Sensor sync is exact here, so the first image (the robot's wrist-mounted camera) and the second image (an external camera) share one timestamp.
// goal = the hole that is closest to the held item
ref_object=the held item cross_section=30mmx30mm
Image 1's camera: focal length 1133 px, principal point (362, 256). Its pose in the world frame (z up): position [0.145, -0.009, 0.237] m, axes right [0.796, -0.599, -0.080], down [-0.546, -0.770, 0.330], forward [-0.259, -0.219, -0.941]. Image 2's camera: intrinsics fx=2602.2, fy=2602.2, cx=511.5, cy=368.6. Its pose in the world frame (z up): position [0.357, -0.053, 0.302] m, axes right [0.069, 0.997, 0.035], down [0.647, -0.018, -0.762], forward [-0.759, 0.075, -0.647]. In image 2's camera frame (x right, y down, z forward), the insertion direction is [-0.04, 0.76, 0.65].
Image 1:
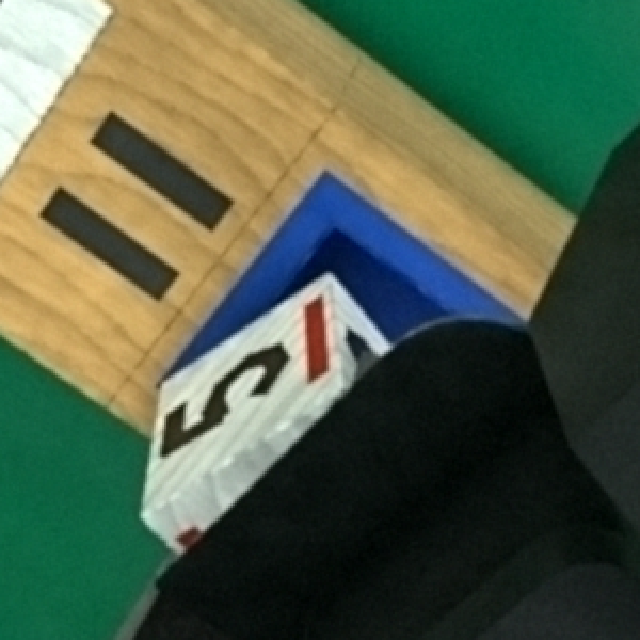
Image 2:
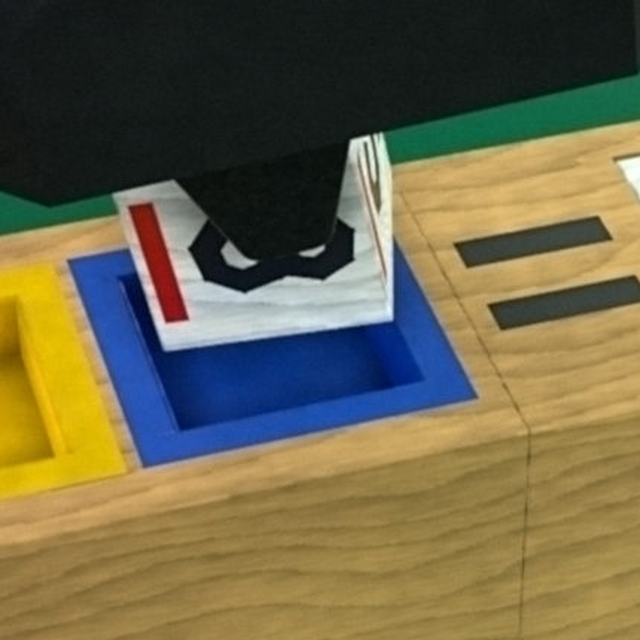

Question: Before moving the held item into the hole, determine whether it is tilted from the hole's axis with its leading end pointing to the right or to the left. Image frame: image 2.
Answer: Right
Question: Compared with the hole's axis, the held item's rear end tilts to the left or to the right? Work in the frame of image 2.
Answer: Left
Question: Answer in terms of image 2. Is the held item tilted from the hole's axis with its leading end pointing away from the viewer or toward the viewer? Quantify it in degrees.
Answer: Away, 3°
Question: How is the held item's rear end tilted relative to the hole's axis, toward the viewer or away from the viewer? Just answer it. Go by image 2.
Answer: Toward
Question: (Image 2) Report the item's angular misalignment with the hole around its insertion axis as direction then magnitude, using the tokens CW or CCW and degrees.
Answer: CW 18
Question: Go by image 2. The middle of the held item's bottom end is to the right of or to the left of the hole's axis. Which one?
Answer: Right
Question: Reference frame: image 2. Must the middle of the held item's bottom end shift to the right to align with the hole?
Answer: No
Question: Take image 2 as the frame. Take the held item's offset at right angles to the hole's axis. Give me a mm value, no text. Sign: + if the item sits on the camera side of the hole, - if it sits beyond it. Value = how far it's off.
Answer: -6.8
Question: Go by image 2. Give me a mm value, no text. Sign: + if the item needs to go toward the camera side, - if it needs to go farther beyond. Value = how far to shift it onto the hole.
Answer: 6.8
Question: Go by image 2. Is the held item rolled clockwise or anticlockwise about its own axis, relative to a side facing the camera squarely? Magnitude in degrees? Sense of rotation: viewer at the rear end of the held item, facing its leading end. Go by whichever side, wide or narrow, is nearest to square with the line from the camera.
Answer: Clockwise, 11°
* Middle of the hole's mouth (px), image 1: (355, 368)
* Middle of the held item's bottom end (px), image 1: (306, 399)
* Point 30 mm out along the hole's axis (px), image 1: (334, 470)
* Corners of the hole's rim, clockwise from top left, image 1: (333, 224), (508, 354), (376, 501), (207, 382)
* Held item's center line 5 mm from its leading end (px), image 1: (307, 418)
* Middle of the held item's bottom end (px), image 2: (281, 260)
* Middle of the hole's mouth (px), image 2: (267, 327)
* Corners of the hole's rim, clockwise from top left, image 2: (118, 277), (347, 234), (422, 379), (178, 429)
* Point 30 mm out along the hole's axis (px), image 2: (260, 141)
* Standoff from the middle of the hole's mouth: 5.7 mm
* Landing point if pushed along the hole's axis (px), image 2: (282, 294)
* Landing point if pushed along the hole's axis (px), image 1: (311, 382)
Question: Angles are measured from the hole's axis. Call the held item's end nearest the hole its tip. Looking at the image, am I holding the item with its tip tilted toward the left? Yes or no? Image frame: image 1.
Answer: Yes
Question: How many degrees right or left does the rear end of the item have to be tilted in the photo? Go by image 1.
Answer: 10° left.
